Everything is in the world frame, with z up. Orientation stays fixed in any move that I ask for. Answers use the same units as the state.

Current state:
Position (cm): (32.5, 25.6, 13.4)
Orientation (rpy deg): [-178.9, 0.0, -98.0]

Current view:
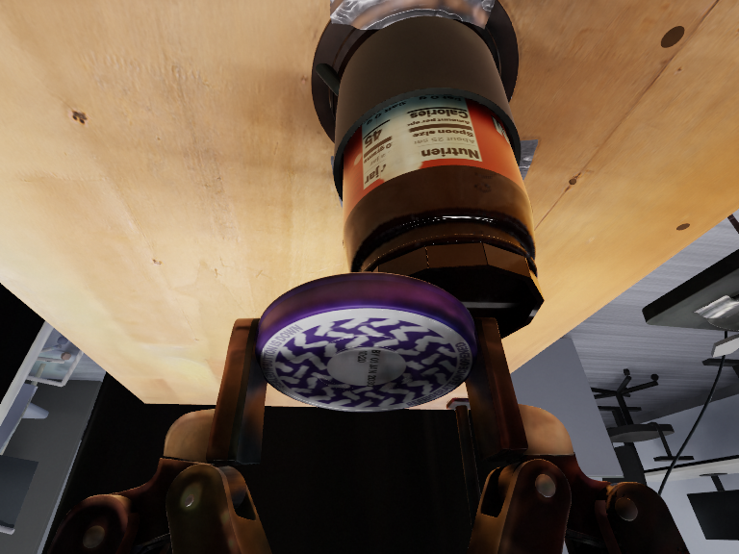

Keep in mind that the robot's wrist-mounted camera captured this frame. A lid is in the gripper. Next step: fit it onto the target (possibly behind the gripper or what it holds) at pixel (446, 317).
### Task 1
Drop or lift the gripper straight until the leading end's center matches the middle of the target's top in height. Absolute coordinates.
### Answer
(32.5, 25.6, 12.5)
